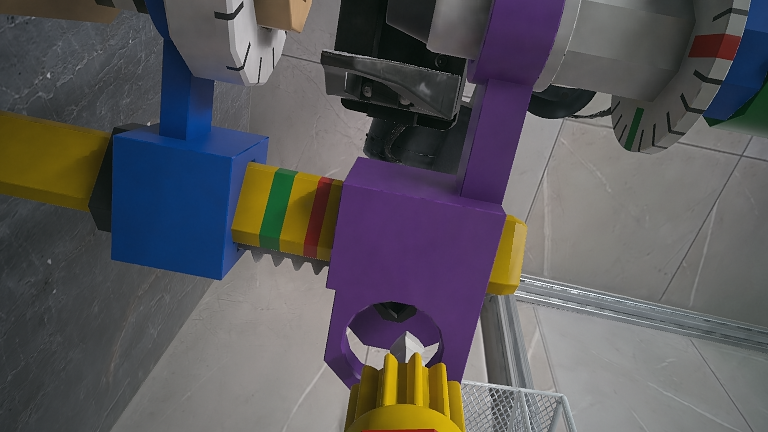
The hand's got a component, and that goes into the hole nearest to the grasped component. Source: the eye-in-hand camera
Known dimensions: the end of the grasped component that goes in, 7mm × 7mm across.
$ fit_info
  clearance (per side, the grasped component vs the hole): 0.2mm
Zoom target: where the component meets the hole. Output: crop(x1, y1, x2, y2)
crop(310, 210, 520, 420)
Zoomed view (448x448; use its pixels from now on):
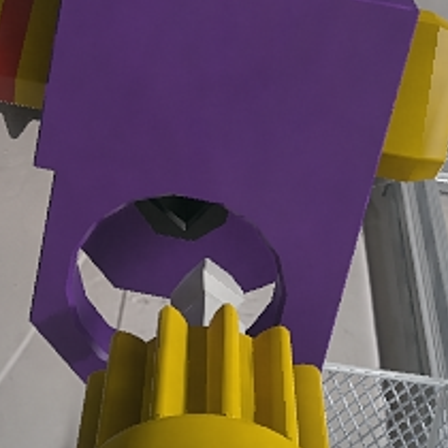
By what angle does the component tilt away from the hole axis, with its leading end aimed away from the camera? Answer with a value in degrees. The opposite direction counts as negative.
-5
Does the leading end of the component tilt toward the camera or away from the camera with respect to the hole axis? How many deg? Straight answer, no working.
Toward, 5°
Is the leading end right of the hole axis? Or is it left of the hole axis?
Right
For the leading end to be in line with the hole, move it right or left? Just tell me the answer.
Left
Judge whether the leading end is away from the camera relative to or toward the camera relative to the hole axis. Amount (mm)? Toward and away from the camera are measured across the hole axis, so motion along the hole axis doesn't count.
Toward, 4 mm
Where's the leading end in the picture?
(207, 275)
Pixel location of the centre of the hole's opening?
(183, 196)
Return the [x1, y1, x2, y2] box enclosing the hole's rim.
[149, 165, 218, 227]
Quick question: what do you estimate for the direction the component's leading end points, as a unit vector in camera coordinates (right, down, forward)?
[0.05, -0.39, 0.92]
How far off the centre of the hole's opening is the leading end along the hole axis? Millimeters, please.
30 mm
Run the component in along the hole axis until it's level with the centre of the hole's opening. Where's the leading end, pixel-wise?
(211, 175)
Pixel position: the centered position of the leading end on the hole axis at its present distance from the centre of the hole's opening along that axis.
(174, 300)
